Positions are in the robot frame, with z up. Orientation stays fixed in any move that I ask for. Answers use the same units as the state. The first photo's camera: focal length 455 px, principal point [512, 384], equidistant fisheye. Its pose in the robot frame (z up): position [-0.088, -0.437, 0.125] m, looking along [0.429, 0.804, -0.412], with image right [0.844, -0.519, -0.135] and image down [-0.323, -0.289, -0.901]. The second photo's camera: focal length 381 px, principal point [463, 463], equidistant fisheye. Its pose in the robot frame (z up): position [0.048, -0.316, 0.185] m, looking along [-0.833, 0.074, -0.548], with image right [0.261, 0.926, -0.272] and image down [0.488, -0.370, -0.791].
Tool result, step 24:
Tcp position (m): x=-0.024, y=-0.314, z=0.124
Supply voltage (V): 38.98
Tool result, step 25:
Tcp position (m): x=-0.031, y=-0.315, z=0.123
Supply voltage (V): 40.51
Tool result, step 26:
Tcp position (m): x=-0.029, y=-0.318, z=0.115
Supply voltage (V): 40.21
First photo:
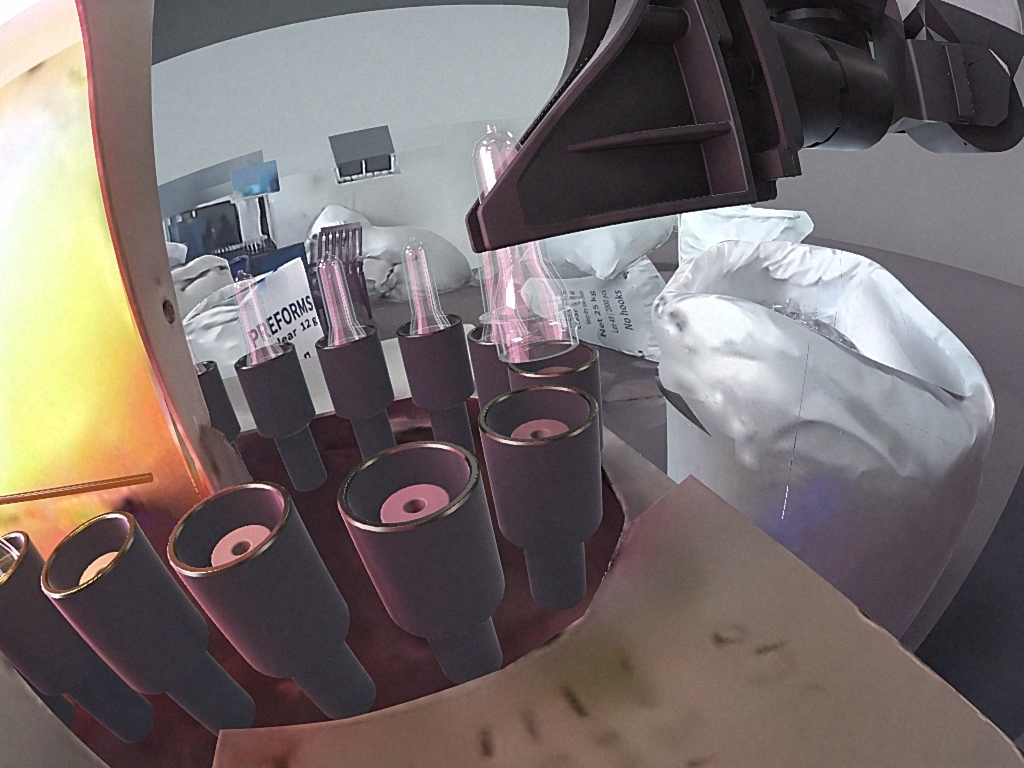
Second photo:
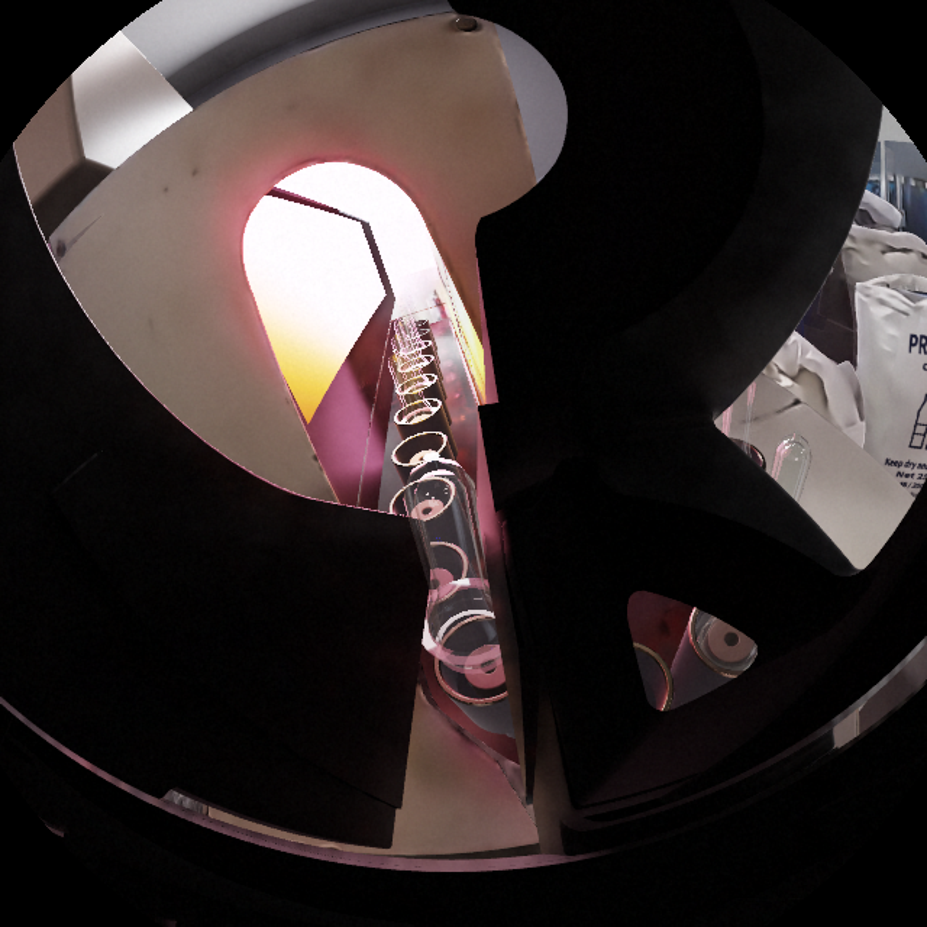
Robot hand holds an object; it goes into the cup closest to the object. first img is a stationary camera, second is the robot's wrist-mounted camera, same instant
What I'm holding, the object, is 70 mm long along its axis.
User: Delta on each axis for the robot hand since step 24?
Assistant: x=-0.005, y=-0.004, z=-0.009
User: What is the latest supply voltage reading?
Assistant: 40.21 V
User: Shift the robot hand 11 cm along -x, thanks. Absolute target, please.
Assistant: x=-0.139, y=-0.318, z=0.115
